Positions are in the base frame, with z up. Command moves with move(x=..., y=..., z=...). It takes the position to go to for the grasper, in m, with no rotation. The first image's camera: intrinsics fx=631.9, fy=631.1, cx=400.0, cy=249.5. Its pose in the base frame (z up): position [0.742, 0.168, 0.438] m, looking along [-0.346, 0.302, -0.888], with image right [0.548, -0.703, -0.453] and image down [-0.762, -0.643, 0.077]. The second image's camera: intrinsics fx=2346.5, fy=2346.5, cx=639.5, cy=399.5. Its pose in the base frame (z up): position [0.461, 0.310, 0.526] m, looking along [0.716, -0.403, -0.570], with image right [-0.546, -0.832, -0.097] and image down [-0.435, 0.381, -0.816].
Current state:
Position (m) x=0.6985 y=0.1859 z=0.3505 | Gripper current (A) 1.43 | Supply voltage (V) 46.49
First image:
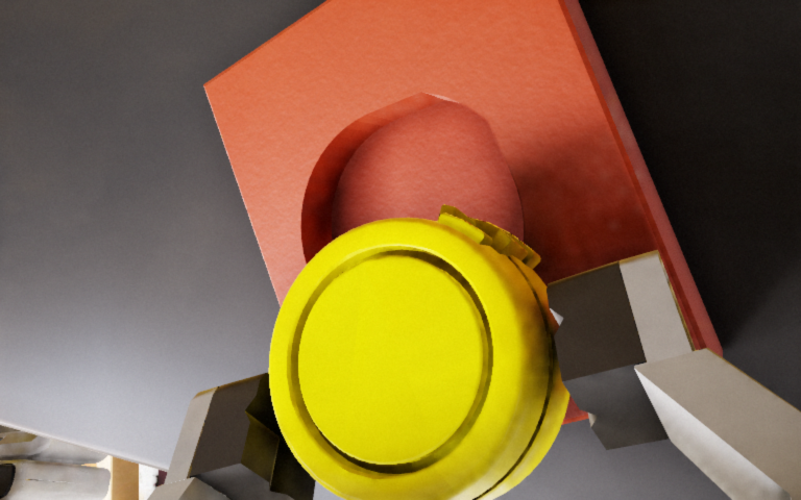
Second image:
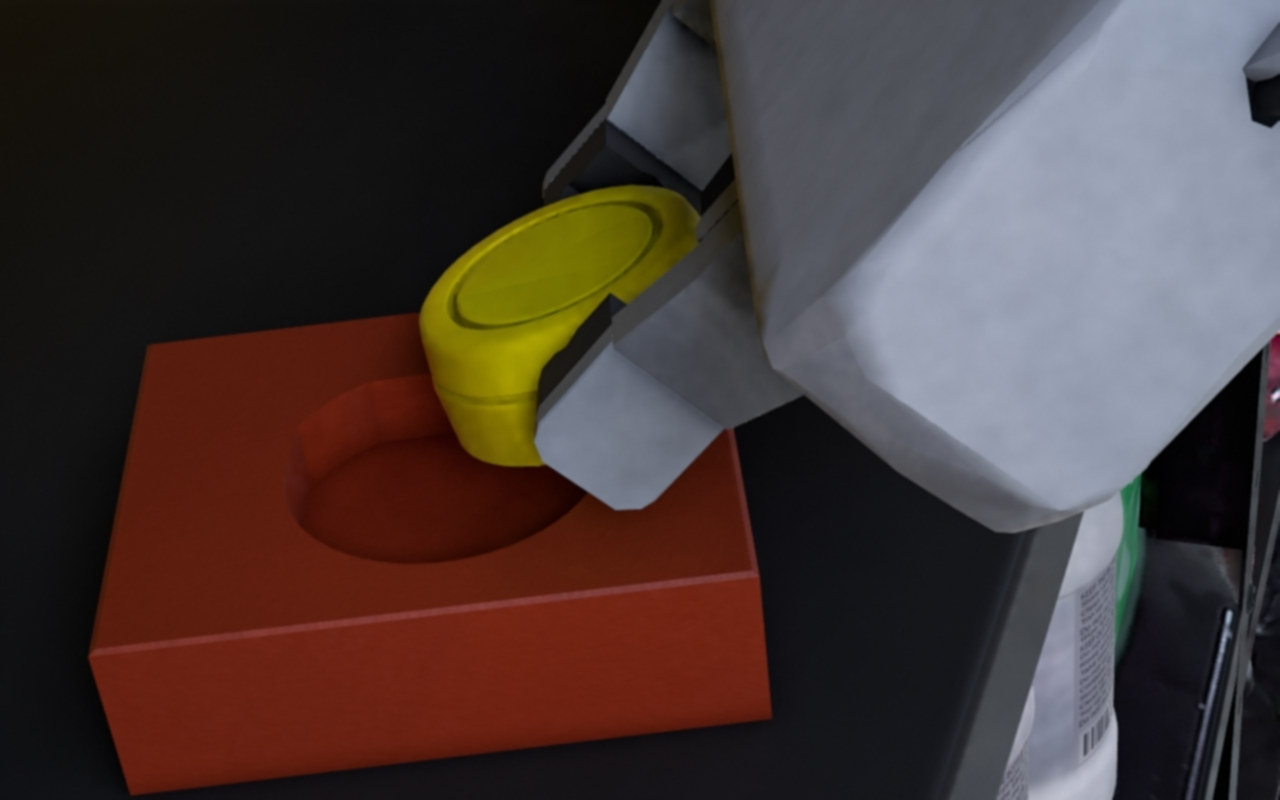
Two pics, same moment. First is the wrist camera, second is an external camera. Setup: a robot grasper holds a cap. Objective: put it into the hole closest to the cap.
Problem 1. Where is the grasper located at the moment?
x=0.6985 y=0.1859 z=0.3505

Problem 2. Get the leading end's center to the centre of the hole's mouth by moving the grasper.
move(x=0.7083, y=0.2076, z=0.3406)
